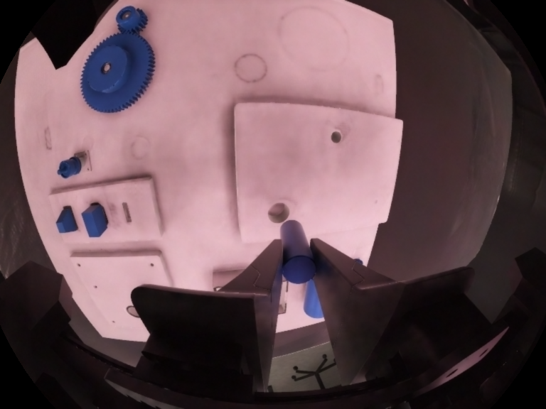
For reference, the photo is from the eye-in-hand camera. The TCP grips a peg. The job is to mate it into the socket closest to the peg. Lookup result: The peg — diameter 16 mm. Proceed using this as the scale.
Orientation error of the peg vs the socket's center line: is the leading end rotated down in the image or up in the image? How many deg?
down, 8°
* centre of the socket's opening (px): (278, 213)
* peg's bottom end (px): (291, 230)
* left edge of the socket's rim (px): (267, 214)
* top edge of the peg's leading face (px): (291, 219)
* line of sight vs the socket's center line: 29°
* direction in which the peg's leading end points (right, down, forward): [0.01, -0.25, 0.97]
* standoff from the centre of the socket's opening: 24.2 mm
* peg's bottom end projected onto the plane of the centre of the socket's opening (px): (281, 215)
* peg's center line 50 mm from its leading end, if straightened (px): (323, 279)
